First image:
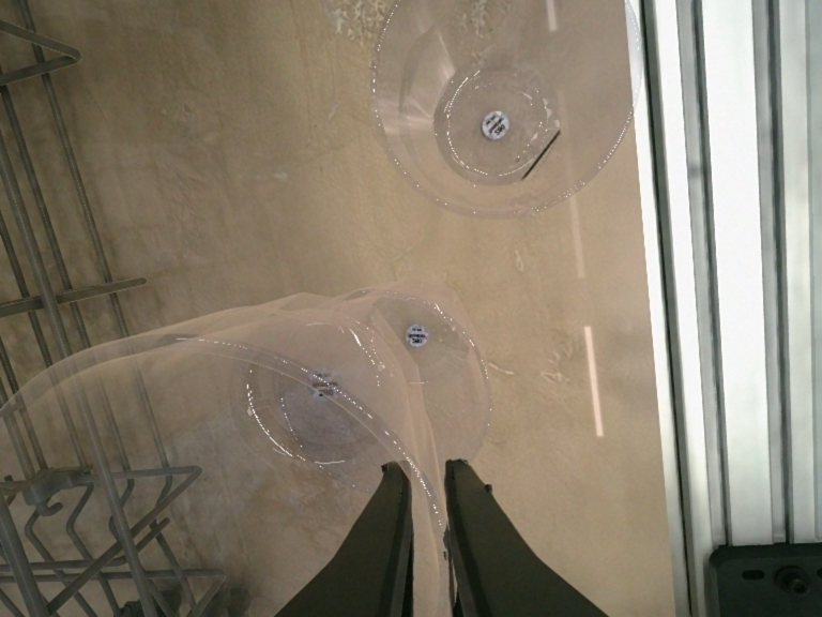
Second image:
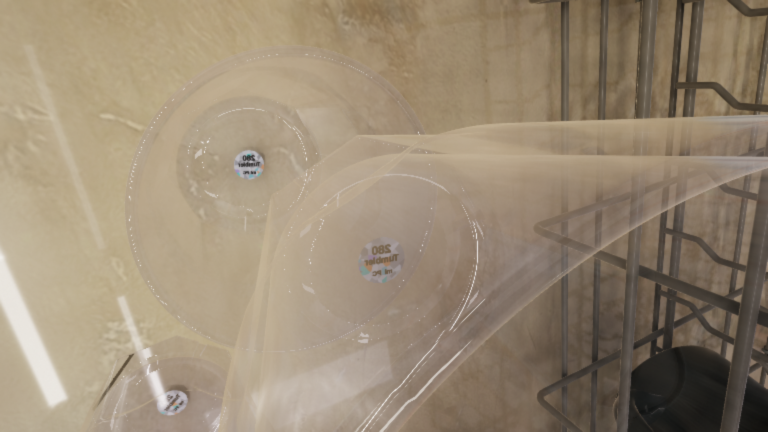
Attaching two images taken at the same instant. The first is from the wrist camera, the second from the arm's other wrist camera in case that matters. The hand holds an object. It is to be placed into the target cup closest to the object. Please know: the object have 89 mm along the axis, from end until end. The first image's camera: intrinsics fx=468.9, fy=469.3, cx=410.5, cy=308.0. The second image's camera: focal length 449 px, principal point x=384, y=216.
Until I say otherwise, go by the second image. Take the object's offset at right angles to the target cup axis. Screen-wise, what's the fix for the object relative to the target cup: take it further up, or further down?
Take it further up on the screen.
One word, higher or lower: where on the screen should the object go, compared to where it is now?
higher
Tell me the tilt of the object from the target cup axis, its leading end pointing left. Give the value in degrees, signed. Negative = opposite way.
-7
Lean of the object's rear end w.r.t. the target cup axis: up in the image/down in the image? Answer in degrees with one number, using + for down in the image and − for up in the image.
0
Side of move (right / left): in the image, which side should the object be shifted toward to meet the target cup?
Left
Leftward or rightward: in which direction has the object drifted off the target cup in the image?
Rightward
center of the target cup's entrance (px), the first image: x=380, y=399
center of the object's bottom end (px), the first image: x=326, y=381
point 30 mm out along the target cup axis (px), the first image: x=357, y=438
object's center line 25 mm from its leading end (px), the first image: x=307, y=411
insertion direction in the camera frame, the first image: [0.17, -0.22, 0.96]
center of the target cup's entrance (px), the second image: x=305, y=212
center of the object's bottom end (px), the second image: x=378, y=256
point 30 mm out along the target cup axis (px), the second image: x=345, y=246
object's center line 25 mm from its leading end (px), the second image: x=414, y=296
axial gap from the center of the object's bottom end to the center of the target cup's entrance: 11.4 mm
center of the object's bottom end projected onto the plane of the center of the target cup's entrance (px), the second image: x=361, y=243
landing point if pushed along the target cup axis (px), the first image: x=337, y=369
